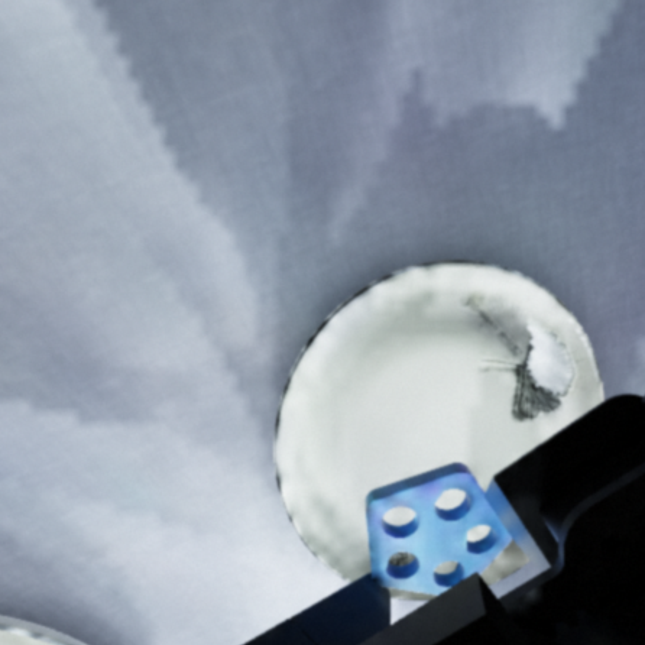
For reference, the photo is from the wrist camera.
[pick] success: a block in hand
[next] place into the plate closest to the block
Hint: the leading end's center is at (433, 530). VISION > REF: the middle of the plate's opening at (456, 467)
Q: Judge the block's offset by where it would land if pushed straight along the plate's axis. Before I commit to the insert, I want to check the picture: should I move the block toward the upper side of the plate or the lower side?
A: Move it toward the lower side in the picture.
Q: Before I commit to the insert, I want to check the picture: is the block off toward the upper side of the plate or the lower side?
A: It's off toward the upper side in the picture.
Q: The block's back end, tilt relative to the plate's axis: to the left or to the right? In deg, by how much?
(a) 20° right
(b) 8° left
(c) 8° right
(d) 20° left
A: b
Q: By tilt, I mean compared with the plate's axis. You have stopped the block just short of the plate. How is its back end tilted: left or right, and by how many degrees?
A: Left, 8°
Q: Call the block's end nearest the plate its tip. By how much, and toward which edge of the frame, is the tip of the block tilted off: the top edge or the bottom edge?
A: 3° toward the top edge
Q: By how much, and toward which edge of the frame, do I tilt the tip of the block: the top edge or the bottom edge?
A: 3° toward the bottom edge
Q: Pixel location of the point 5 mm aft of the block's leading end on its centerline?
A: (435, 538)
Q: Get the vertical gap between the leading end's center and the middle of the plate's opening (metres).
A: 0.072
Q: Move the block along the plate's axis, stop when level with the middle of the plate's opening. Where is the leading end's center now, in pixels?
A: (391, 460)
